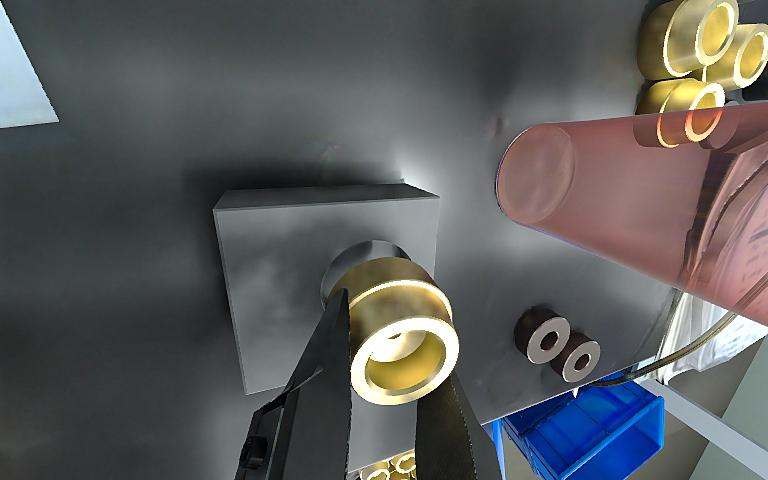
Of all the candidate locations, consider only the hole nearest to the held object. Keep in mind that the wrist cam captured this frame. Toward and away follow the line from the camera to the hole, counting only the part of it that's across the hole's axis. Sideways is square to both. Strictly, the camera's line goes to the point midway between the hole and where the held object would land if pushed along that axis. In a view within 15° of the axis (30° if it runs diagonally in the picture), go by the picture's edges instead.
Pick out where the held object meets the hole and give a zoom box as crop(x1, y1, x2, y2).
crop(220, 140, 450, 370)
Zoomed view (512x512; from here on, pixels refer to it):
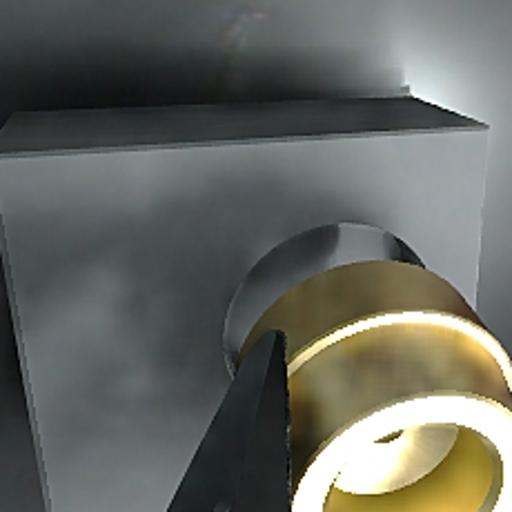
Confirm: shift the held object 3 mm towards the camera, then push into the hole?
Not yet. That move goes the wrong way. Tilt the held object's tail end 6 deg right and 2 deg towards the camera, pivoting on its leading end. Shift the held object 3 mm away from the camera. Then slide it straight in.
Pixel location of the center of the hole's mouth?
(335, 328)
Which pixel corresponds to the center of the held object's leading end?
(360, 370)
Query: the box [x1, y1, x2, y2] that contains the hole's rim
[224, 223, 435, 423]
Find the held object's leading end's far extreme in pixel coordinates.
(411, 446)
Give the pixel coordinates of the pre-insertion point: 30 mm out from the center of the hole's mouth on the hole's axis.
(395, 420)
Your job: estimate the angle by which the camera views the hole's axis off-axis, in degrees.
33
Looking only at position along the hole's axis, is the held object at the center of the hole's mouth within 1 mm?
No
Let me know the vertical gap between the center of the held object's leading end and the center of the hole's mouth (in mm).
19
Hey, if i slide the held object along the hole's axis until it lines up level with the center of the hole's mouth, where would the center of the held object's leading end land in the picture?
(326, 317)
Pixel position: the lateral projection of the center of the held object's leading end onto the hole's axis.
(370, 382)
